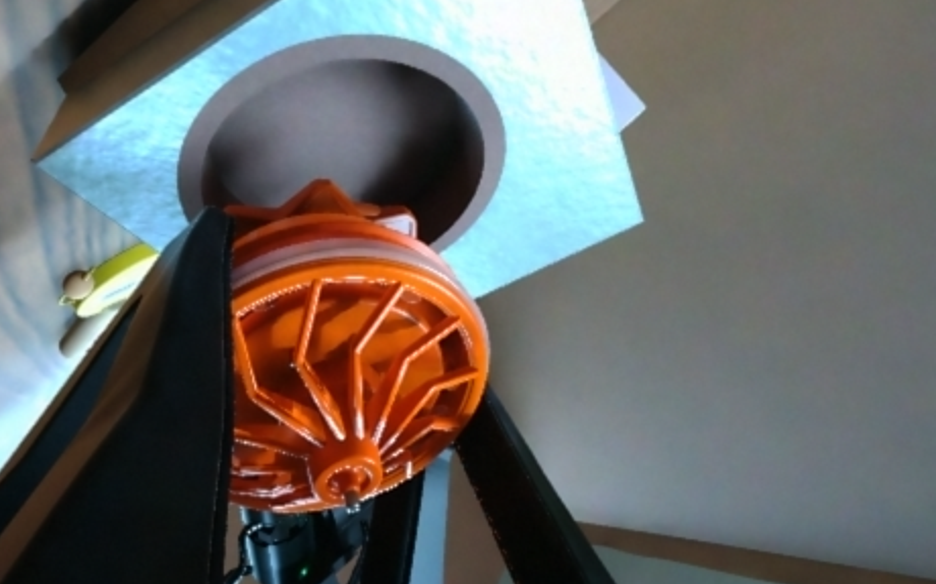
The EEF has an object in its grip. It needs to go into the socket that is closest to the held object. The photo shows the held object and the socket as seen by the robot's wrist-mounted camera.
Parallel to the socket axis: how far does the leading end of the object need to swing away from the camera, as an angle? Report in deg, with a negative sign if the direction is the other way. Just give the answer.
-14

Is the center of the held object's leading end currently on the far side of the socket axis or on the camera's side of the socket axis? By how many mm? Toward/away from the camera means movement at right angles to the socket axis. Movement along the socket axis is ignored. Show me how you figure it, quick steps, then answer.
Leading end at (309, 297), socket at (346, 186)
Gap along the axis ≈ 14.1 mm
Pushed straight in, it lands at (302, 242)
Its miss has a component of 47.5 px away from the camera
Scale that way ≈ 3.44 px/mm
Offset = 47.5 / 3.44 = 13.8 mm
Final answer: far side, 13.8 mm

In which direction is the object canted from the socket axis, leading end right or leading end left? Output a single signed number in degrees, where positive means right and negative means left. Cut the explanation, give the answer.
-5

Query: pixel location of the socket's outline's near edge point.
(331, 60)

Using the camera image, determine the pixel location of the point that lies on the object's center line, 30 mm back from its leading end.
(339, 441)

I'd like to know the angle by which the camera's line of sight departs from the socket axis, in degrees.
43°

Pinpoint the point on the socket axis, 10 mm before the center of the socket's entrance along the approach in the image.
(355, 223)

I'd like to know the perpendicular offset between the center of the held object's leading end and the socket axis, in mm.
17.5 mm
